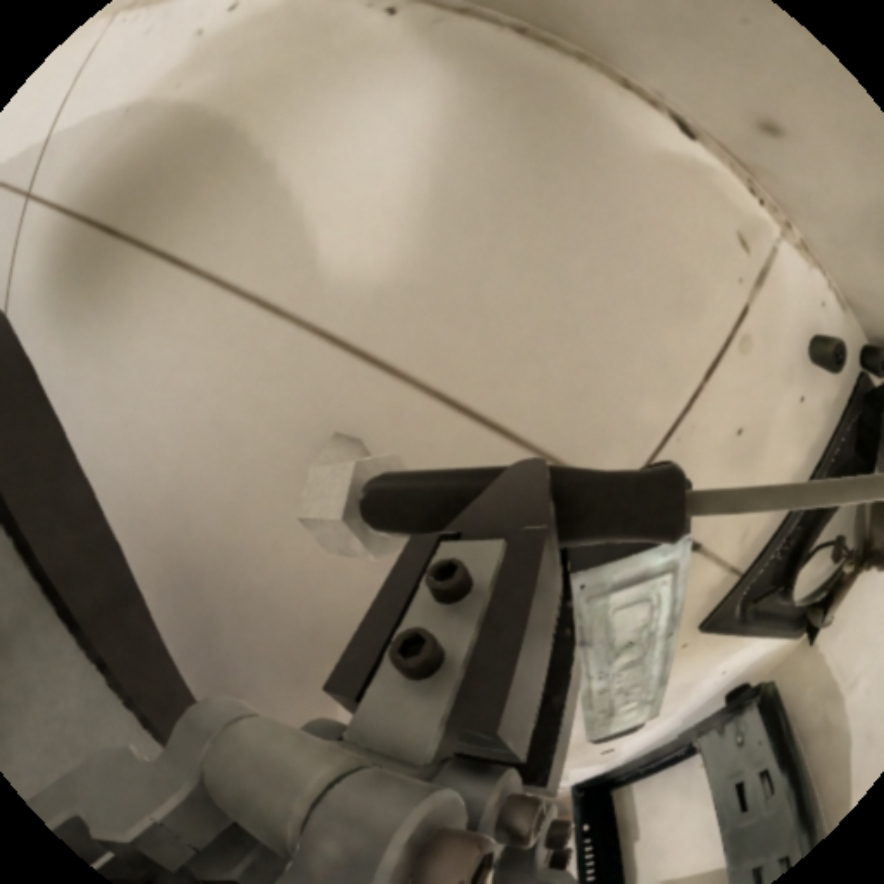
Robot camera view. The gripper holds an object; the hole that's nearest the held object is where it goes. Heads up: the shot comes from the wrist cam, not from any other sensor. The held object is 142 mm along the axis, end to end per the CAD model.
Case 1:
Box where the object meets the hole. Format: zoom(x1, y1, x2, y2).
zoom(270, 320, 630, 680)
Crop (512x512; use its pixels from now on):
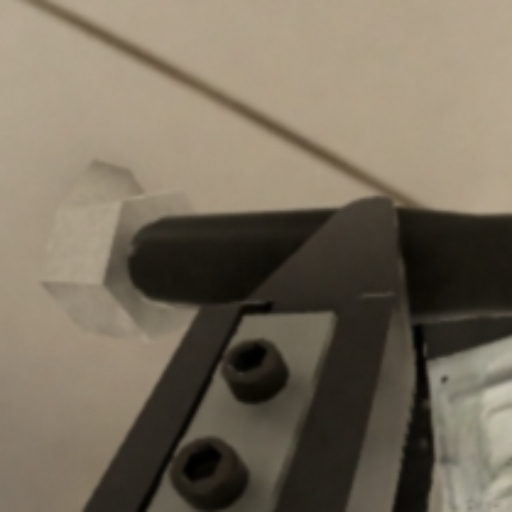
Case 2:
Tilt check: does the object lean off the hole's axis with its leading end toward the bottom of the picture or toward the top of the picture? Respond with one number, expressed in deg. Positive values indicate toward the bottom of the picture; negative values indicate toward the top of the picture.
-3
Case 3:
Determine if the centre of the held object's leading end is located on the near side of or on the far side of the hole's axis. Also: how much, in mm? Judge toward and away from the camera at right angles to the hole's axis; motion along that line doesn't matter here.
9 mm to the near side
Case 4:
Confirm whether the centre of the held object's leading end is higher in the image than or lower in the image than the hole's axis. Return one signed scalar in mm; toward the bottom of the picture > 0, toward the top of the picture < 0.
-1
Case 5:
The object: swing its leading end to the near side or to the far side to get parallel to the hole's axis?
Far side
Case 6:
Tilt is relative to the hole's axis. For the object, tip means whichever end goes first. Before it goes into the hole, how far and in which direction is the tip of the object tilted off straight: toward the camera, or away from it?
6° toward the camera
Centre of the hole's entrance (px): x=166, y=263
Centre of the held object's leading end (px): x=152, y=261
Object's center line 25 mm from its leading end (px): x=254, y=264
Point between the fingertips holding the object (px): x=385, y=244
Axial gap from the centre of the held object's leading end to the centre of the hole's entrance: 6 mm
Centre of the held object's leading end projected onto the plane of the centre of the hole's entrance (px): x=134, y=261
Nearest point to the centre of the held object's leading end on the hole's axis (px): x=184, y=263
